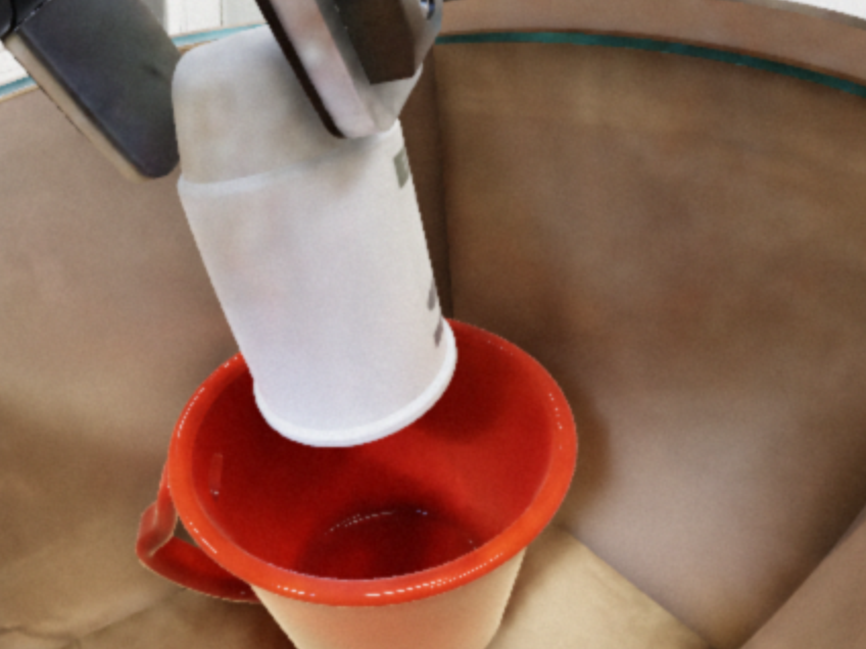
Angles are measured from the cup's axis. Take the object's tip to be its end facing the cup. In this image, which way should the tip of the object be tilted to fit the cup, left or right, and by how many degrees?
Left, 9 degrees
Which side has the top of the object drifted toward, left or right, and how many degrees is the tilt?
Left, 9°
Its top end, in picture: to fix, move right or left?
right
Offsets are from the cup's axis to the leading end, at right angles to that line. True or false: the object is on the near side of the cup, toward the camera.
False
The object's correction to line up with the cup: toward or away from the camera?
Toward
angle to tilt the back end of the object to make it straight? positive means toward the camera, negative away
-7°
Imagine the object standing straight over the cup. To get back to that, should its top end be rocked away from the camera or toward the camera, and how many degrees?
Away from the camera, 7 degrees.
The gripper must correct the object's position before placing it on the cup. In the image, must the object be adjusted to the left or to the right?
To the right
